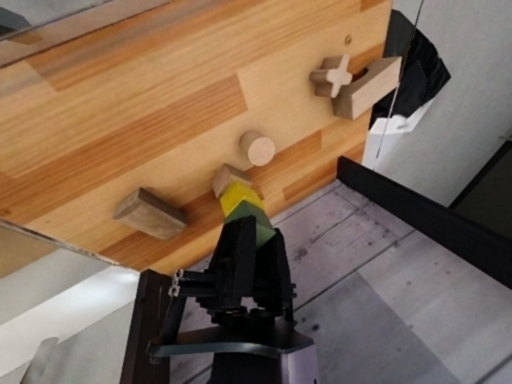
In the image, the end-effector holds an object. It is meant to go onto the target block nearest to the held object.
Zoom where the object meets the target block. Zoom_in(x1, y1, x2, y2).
zoom_in(210, 150, 310, 250)
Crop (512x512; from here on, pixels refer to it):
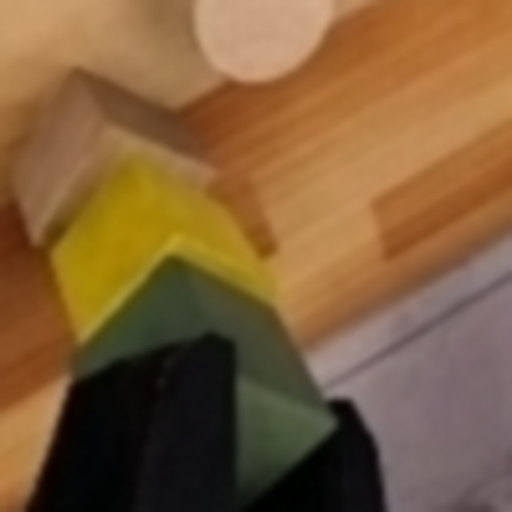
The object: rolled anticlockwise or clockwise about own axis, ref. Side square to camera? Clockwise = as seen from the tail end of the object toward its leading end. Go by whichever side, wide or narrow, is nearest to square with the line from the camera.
Anticlockwise
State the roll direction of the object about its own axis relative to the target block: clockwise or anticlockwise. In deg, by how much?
1° clockwise
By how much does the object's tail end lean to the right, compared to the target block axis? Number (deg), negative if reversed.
-5
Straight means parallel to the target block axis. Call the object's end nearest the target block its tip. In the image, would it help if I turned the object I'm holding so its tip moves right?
No
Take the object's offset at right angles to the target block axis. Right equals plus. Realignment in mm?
2.8 mm
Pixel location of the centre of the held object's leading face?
[174, 333]
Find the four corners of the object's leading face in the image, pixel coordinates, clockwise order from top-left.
[171, 247], [278, 306], [176, 405], [62, 362]
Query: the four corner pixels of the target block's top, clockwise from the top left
[179, 235], [284, 290], [190, 393], [78, 354]
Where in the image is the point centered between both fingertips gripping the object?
[221, 386]
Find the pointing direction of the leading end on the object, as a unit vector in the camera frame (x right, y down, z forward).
[-0.31, -0.58, 0.76]
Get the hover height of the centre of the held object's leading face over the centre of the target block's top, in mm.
3.7
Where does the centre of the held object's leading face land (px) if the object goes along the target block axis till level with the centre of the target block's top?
[167, 319]
